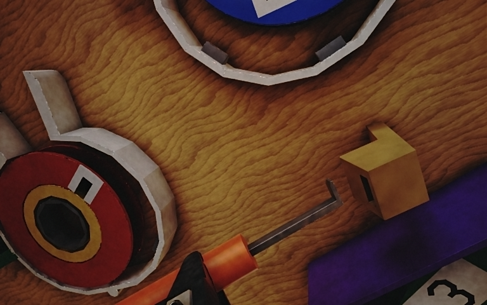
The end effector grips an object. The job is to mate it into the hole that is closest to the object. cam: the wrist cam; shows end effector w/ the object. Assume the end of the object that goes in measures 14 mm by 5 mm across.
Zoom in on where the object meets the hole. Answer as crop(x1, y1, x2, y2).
crop(220, 60, 430, 270)
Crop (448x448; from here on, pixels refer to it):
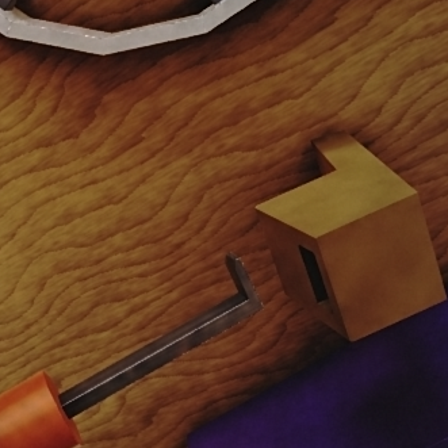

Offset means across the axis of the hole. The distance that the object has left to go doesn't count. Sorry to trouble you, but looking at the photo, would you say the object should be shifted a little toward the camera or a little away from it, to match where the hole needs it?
toward

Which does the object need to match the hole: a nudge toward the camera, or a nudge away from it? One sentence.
It needs a nudge toward the camera.

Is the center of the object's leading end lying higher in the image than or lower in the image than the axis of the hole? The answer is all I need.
Higher

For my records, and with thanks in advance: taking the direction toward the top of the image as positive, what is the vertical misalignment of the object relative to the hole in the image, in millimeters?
+5.9 mm

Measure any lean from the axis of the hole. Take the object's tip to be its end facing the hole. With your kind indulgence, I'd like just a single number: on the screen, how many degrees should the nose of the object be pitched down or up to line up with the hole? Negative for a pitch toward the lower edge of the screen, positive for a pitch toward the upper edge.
-5°

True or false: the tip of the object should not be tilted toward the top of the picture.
True
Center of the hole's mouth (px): [315, 279]
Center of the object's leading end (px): [248, 279]
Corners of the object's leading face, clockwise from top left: [231, 250], [241, 256], [265, 308], [254, 300]
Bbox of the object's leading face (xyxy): [231, 250, 265, 308]
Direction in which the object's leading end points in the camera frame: [0.87, -0.48, 0.04]
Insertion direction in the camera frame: [0.91, -0.40, 0.02]
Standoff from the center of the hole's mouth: 12.6 mm
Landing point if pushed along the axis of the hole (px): [298, 256]
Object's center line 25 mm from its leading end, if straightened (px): [146, 324]
